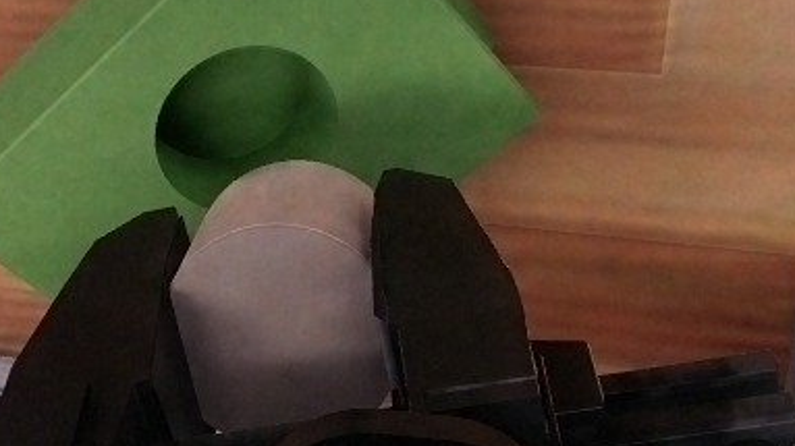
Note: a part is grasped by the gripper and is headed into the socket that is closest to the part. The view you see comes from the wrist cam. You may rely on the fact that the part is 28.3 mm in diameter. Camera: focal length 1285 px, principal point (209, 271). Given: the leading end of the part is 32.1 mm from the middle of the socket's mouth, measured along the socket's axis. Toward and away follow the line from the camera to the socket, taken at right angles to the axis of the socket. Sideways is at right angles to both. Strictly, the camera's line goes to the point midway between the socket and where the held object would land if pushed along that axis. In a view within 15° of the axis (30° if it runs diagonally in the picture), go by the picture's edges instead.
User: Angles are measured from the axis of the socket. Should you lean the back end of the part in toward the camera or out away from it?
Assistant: away

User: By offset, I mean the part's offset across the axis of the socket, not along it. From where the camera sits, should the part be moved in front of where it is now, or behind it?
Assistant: in front

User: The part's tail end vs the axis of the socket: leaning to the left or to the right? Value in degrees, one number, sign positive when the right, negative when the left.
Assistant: -12

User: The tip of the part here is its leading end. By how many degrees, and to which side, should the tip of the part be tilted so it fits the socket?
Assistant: 12° to the left

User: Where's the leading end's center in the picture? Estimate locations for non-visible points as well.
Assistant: (299, 260)

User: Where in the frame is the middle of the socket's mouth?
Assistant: (247, 132)

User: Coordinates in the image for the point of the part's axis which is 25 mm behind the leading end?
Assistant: (282, 327)

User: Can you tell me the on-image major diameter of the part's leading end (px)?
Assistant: 208 px

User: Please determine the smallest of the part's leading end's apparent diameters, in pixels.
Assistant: 194 px

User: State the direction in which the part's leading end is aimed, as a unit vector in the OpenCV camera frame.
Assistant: [0.14, -0.33, 0.93]

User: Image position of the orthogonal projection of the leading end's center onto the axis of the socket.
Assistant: (299, 244)

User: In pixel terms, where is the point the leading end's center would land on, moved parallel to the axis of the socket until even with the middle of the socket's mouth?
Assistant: (248, 147)
